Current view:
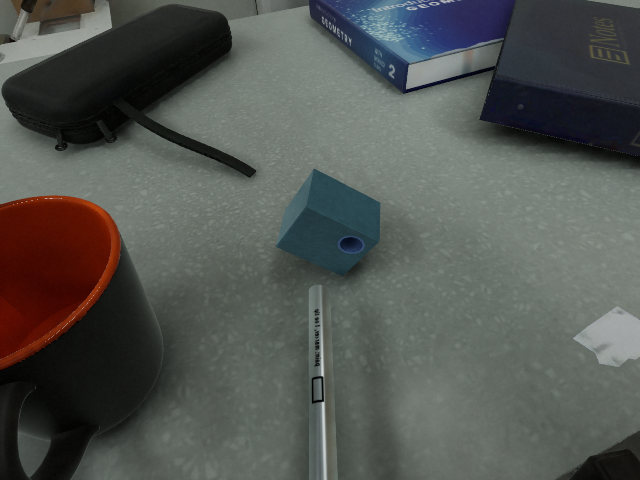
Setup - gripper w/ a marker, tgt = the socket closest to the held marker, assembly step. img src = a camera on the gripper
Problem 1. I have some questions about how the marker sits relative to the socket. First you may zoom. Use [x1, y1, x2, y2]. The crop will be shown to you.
[190, 190, 390, 390]
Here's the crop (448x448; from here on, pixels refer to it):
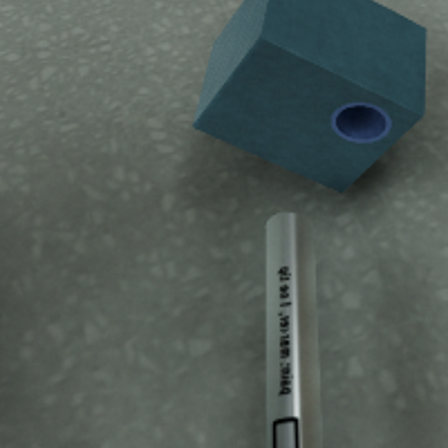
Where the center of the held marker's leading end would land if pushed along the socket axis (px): (305, 115)
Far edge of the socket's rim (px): (358, 139)
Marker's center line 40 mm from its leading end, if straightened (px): (265, 387)
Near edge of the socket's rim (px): (363, 106)
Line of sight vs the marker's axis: 55 deg
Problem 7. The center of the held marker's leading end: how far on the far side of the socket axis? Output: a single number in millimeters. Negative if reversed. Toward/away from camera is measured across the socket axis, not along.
-0.4
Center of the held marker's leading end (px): (289, 222)
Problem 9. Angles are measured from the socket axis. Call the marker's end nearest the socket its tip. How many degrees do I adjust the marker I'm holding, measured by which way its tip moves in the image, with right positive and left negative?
8°
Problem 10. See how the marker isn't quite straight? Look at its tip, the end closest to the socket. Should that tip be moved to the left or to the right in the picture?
Right
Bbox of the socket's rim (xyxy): [335, 105, 386, 139]
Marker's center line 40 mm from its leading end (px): (293, 389)
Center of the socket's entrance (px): (360, 123)
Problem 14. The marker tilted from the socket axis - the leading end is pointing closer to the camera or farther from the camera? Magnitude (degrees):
0 deg
